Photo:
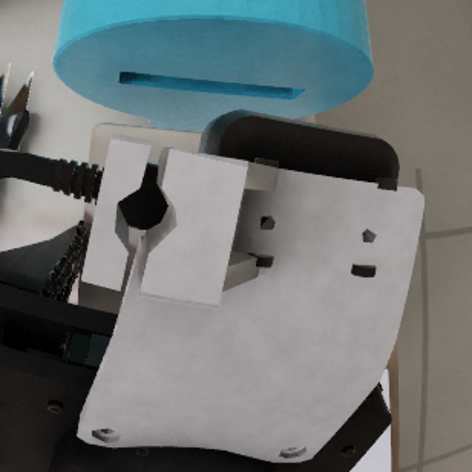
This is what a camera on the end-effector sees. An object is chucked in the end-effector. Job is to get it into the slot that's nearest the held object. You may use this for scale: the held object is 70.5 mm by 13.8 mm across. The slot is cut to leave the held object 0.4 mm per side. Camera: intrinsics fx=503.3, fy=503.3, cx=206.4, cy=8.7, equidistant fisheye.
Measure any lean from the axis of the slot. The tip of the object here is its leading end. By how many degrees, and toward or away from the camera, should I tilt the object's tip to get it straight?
10 degrees, away from the camera.
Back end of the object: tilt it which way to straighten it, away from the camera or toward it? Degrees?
Toward the camera, 10°
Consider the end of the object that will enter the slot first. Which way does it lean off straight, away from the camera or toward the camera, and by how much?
Toward the camera, 10°
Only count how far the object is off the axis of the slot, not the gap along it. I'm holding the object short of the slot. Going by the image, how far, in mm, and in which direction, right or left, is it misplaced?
12.1 mm, left
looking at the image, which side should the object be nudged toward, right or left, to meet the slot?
right
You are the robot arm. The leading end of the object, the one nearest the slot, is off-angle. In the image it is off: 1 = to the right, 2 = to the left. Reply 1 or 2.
1
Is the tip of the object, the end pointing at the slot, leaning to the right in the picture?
Yes
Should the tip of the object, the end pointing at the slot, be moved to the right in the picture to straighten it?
No
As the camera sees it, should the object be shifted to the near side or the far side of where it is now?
the near side
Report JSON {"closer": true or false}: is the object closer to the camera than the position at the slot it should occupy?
{"closer": false}
